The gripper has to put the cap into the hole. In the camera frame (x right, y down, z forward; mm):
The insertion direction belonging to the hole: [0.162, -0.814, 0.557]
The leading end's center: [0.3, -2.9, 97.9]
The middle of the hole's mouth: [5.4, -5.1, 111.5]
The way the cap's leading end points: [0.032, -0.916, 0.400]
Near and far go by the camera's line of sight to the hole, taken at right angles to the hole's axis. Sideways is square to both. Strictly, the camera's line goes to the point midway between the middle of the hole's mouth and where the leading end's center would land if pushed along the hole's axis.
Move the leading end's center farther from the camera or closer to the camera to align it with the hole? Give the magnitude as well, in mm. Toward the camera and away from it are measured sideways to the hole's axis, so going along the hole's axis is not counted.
farther, 9.6 mm
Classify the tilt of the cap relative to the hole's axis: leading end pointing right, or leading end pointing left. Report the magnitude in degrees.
left, 8°
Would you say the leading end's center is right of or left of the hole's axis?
left
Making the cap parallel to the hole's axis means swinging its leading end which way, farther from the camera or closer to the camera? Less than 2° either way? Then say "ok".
farther
